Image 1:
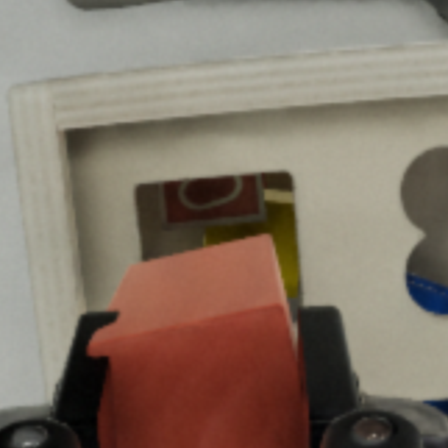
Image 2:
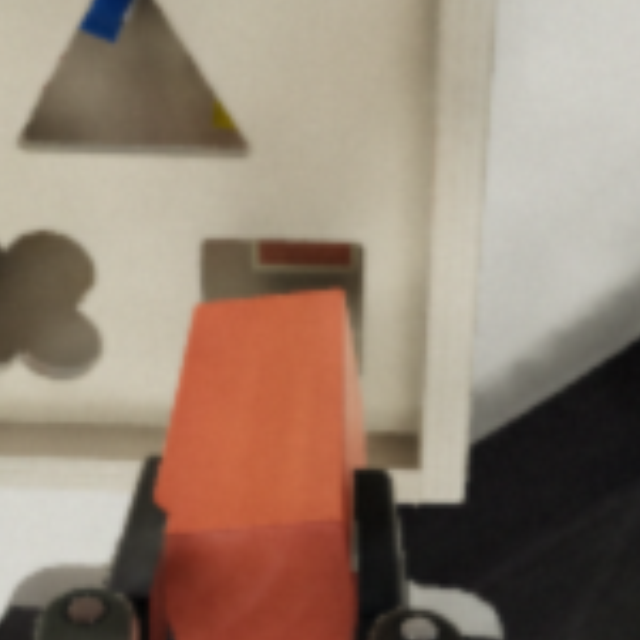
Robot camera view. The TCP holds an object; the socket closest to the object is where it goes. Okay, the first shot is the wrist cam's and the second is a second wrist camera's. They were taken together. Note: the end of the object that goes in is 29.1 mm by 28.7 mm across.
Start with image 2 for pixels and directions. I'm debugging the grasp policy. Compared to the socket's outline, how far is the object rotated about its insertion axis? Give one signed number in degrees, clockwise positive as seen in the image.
-8.7°
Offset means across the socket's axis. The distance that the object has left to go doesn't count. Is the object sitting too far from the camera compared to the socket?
No
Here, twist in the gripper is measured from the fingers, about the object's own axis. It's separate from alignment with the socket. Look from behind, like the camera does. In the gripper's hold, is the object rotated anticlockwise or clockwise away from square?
It's rotated anticlockwise by 11.2 degrees.
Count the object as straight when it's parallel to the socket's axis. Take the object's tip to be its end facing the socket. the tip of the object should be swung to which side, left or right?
right
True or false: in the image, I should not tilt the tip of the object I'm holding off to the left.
True
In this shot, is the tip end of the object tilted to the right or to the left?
It's tilted to the left.
